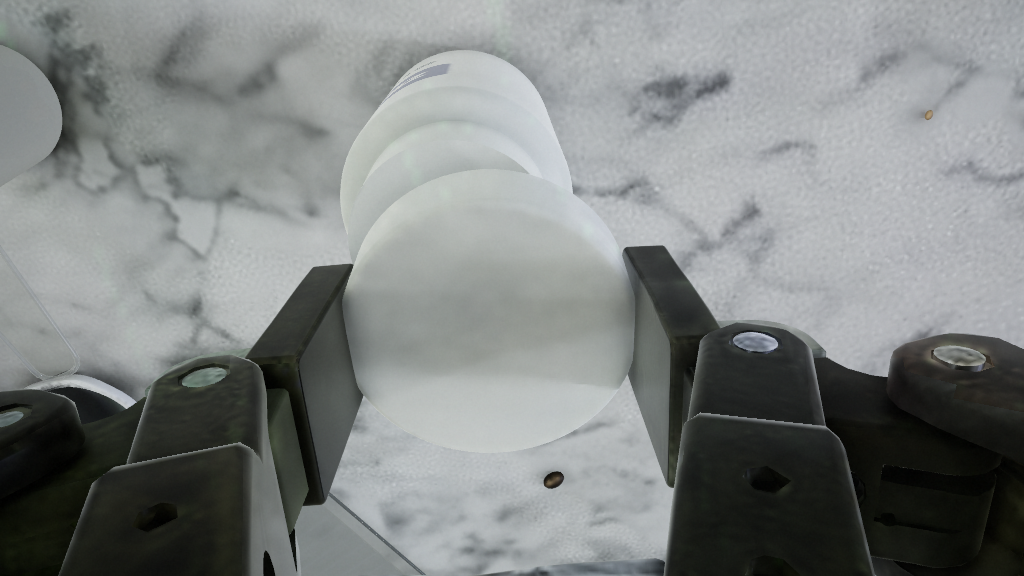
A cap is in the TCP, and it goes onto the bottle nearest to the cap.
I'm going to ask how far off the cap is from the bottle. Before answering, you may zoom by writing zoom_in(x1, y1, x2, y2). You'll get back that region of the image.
zoom_in(260, 76, 760, 576)
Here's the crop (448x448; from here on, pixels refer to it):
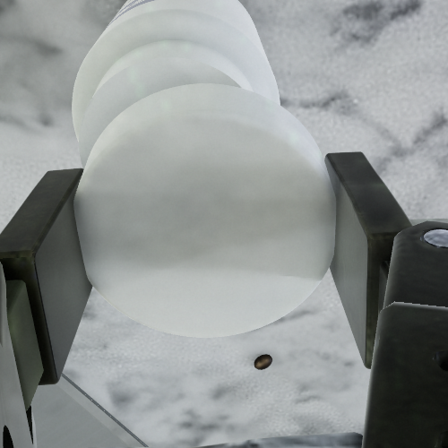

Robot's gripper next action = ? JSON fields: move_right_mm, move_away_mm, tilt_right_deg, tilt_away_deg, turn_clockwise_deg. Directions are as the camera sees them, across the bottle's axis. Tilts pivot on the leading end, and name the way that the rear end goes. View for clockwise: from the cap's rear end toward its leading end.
{"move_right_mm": -7.3, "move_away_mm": -2.0, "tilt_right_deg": 0, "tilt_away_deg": -4, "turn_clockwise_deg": 0}

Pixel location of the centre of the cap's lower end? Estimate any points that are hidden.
(206, 199)

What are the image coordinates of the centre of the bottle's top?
(172, 149)

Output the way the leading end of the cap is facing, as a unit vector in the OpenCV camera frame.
[-0.02, -0.48, 0.88]

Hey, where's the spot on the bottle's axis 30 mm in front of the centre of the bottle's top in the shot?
(166, 211)

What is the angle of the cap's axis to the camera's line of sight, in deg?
29

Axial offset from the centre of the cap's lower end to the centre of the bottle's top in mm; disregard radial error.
20.3 mm

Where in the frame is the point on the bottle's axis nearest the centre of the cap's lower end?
(168, 188)

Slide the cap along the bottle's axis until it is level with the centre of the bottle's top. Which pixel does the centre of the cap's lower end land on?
(205, 159)
